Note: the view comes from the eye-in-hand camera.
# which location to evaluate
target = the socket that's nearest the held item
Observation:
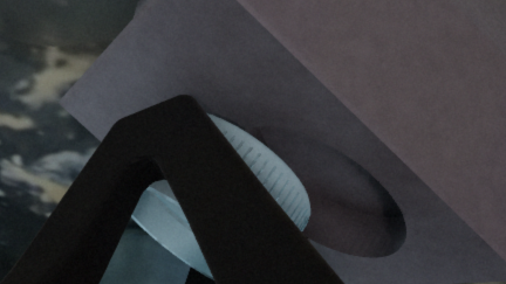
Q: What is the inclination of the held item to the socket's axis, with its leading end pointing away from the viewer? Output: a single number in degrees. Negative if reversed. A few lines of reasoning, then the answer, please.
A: If it were straight, the held item would be seen about 64° from end-on
It's seen about 69° from end-on
Its tail end leans 69 - 64 = 5° away from the viewer, so its leading end points toward the viewer
Final answer: -5
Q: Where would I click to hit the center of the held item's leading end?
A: (237, 165)
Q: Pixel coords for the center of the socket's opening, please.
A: (313, 194)
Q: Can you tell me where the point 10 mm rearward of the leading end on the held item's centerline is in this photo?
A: (205, 210)
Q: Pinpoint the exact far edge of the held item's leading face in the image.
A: (225, 190)
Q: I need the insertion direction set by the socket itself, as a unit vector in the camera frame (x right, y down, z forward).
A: [0.57, -0.69, 0.46]
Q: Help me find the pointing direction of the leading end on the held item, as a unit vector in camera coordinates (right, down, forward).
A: [0.58, -0.73, 0.37]
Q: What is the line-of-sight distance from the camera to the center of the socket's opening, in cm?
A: 12.4 cm
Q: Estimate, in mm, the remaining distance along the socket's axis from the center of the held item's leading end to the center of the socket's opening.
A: 4.1 mm
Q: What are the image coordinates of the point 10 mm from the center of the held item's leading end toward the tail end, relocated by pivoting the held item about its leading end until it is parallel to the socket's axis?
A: (206, 208)
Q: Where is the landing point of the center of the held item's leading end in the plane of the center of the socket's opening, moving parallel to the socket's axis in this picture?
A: (250, 148)
